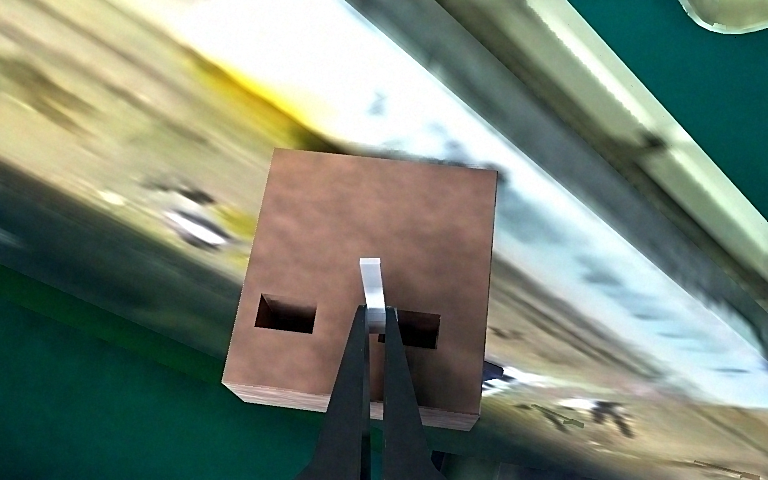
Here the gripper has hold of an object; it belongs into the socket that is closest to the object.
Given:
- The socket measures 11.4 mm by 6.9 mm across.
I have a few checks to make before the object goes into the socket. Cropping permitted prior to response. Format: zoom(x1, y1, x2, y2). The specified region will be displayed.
zoom(260, 200, 470, 410)
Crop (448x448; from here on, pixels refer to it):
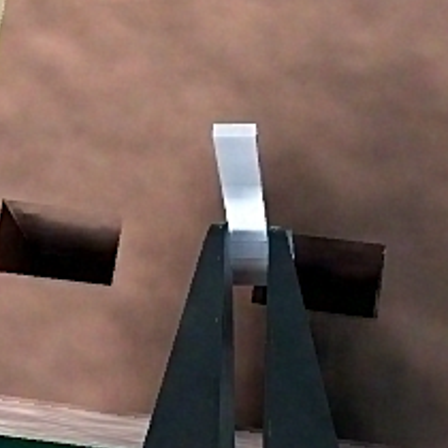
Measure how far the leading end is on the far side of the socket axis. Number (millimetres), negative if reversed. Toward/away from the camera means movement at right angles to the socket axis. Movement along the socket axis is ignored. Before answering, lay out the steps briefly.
Leading end at x=253, y=271, socket at x=318, y=273
Gap along the axis ≈ 3.5 mm
Pushed straight in, it lands at x=254, y=282
Its miss has a component of 7.3 px toward the camera
Scale that way ≈ 10.82 px/mm
Offset = 7.3 / 10.82 = 0.7 mm
=> -0.7
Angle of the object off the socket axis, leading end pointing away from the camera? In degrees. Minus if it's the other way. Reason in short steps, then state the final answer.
If it were straight, the object would be seen about 16° from end-on
It's seen about 19° from end-on
Its back end leans 19 - 16 = 3° away from the camera, so its leading end points toward the camera
=> -3
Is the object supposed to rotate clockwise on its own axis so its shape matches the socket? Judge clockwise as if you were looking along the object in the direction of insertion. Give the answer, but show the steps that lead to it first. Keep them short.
Across its leading end, its midline runs from x=213, y=271 to x=293, y=271
Matched to the socket, that would run from x=213, y=266 to x=293, y=275
So it's rolled about 7° counterclockwise
=> Yes
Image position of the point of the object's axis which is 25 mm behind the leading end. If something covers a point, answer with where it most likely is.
x=236, y=157
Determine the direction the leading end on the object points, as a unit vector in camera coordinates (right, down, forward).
[0.04, 0.44, 0.89]
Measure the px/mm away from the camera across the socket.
10.8
